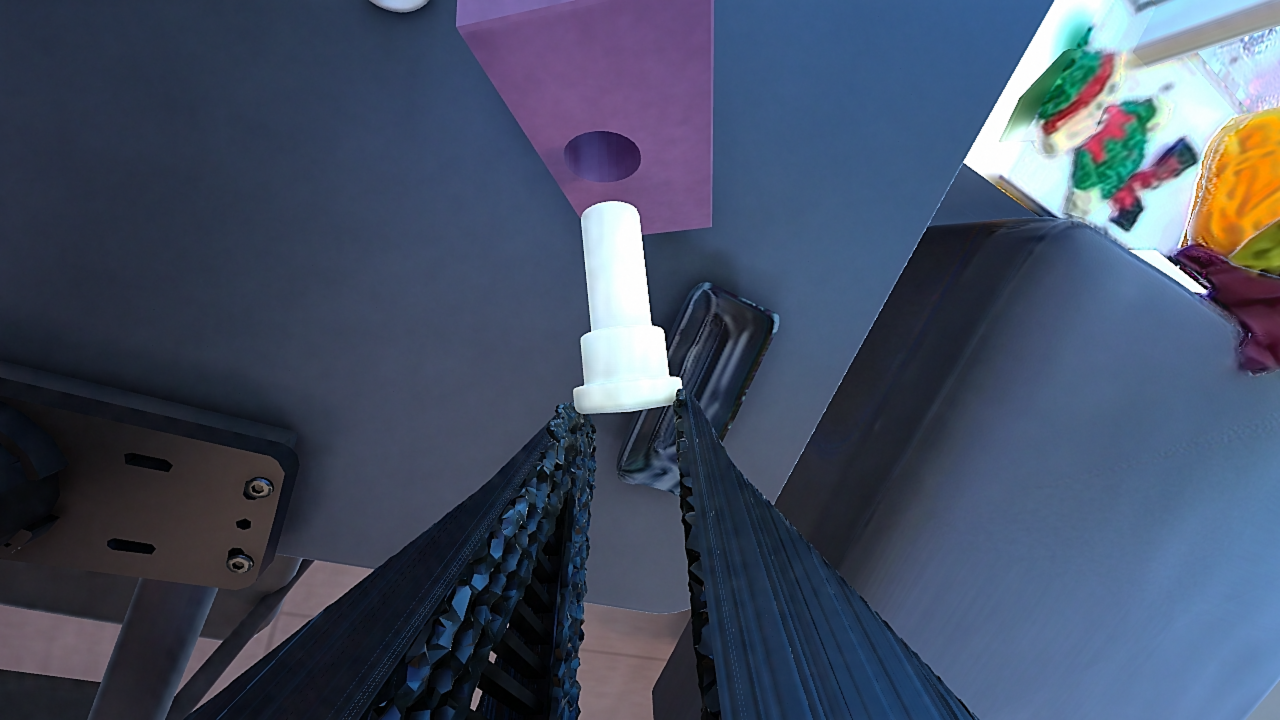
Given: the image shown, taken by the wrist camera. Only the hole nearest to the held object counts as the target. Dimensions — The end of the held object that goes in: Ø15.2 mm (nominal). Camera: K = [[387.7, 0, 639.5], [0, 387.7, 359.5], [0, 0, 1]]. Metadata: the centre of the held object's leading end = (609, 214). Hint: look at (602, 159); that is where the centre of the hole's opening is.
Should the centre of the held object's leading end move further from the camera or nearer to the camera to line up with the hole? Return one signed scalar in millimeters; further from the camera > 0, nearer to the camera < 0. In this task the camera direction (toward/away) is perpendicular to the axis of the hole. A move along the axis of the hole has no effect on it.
2.2
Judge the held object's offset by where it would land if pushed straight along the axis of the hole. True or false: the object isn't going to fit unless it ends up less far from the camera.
False
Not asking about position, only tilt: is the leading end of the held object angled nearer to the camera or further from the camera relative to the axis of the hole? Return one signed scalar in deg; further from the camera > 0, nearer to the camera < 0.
-1.7
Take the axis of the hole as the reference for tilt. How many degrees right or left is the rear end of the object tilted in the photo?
4.5° right.
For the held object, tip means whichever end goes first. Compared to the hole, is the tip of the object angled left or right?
Left.
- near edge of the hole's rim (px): (601, 130)
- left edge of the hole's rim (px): (563, 158)
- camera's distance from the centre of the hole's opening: 12.0 cm
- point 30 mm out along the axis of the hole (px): (604, 263)
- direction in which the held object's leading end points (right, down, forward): [-0.11, -0.99, 0.12]
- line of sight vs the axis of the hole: 53.7°
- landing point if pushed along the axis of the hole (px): (608, 154)
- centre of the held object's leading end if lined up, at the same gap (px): (603, 218)
